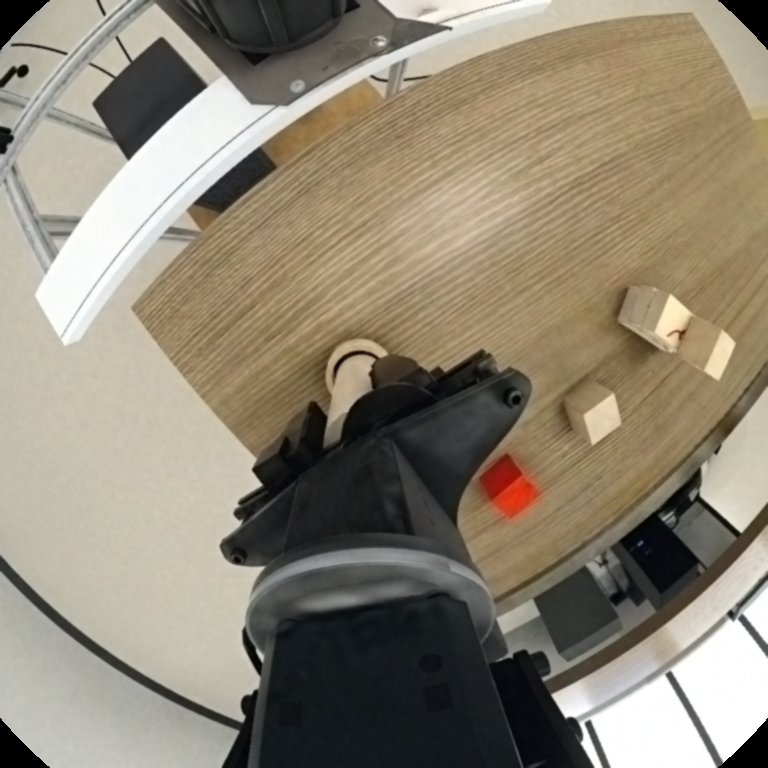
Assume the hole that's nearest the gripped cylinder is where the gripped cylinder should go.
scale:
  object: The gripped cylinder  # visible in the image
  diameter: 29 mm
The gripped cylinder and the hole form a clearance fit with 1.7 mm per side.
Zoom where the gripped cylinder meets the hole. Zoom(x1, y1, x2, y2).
zoom(290, 320, 400, 430)
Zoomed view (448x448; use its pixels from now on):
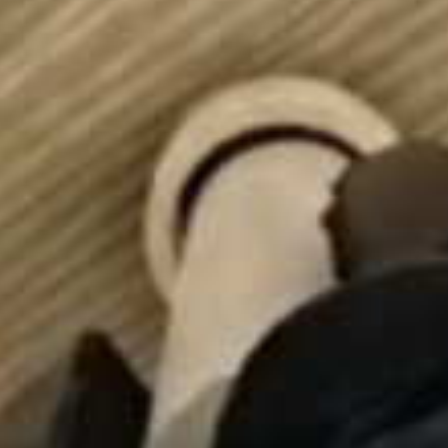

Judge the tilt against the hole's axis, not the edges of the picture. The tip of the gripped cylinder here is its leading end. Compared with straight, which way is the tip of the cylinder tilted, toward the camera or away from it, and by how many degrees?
Away from the camera, 4°

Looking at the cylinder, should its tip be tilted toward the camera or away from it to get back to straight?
toward

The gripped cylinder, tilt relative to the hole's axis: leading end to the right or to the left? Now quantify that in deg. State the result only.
0 deg

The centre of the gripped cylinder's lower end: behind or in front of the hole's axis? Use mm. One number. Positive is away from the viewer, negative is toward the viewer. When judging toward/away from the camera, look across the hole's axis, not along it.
0
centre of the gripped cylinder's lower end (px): (289, 240)
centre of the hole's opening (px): (285, 235)
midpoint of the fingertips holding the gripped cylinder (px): (270, 333)
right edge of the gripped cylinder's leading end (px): (390, 238)
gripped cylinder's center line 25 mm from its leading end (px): (292, 291)
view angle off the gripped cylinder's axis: 15 deg
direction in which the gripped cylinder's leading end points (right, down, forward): [-0.08, -0.27, 0.96]
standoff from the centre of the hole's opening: 2 mm
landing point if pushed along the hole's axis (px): (289, 236)
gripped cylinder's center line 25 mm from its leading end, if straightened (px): (291, 302)
